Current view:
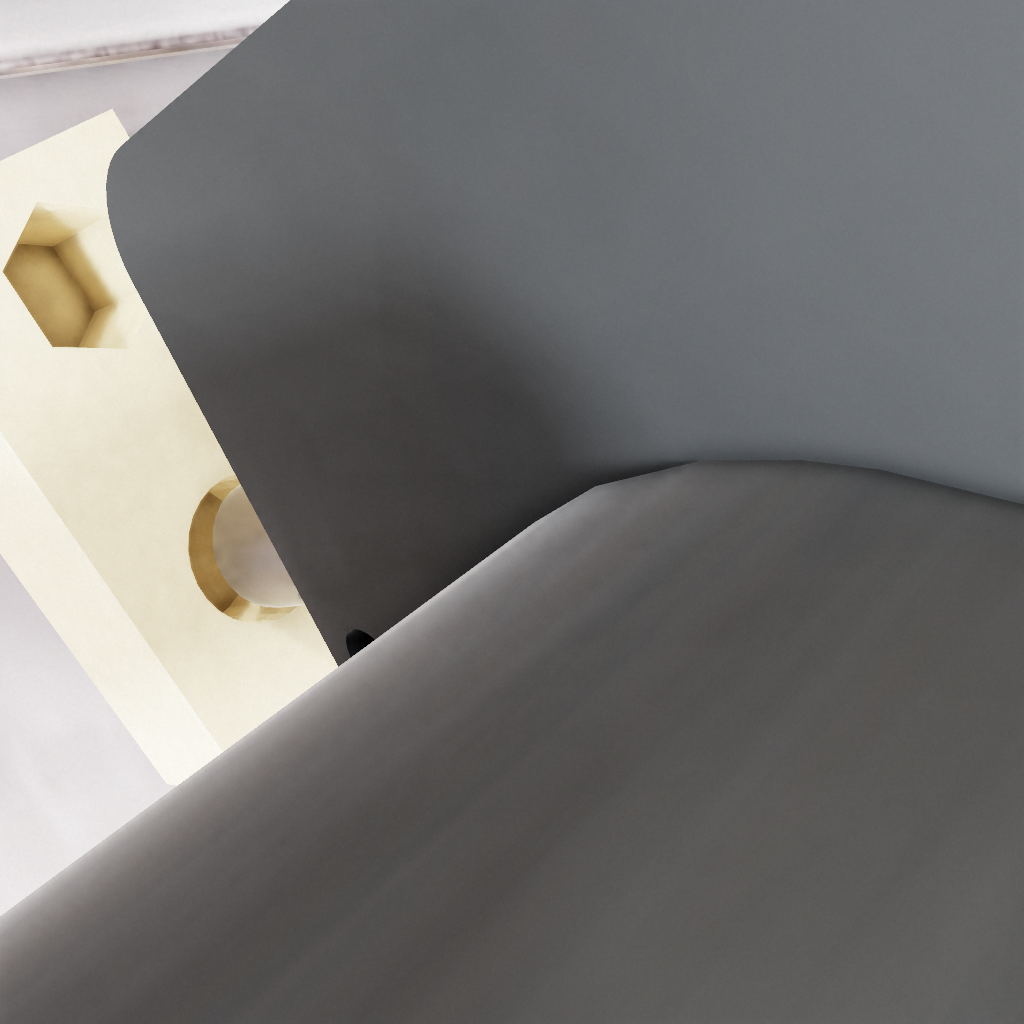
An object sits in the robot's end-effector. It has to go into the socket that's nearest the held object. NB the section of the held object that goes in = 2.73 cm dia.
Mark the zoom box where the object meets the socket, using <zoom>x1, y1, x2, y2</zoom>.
<zoom>80, 370, 360, 650</zoom>
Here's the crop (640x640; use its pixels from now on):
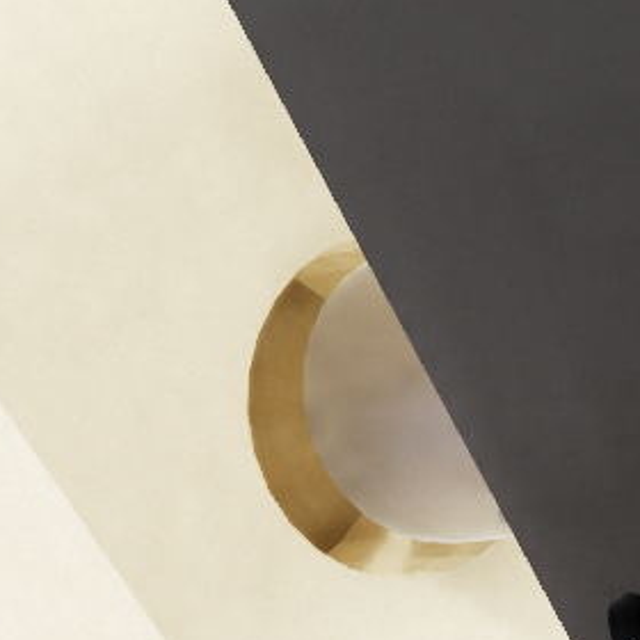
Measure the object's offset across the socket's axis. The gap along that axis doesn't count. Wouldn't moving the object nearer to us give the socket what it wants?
Yes
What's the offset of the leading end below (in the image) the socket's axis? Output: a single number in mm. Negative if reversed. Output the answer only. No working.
-1
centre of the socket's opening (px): (404, 404)
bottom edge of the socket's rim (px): (425, 577)
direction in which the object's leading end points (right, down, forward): [-0.67, 0.14, 0.73]
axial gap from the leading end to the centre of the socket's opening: 2 mm
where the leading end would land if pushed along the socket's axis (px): (419, 396)
